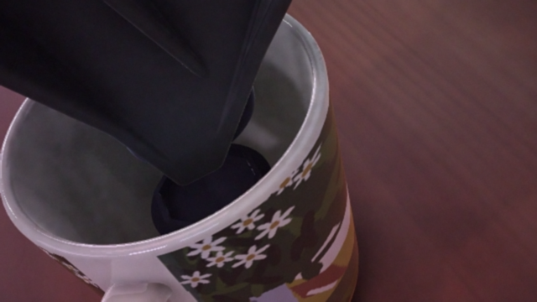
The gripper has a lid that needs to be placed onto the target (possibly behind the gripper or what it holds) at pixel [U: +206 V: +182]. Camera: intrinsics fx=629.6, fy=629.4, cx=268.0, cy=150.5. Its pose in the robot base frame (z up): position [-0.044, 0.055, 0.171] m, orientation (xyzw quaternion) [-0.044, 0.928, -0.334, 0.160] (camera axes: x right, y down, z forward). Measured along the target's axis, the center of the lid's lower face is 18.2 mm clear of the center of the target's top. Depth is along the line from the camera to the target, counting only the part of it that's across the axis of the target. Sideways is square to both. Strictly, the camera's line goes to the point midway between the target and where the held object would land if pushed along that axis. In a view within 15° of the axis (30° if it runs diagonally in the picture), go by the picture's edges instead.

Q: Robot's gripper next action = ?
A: Move the lid 4.7 mm to the left and 7.8 mm toward the viewer. Then guide it straight on.

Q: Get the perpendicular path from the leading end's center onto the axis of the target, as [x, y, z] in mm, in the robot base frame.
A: [-0.8, 9.1, 0.0]

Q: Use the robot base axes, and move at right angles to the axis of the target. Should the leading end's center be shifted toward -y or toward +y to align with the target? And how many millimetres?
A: +y, 9.1 mm
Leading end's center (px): (188, 112)
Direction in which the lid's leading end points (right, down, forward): [0.24, 0.64, 0.73]
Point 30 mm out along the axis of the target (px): (163, 106)
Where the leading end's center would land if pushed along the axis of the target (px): (211, 156)
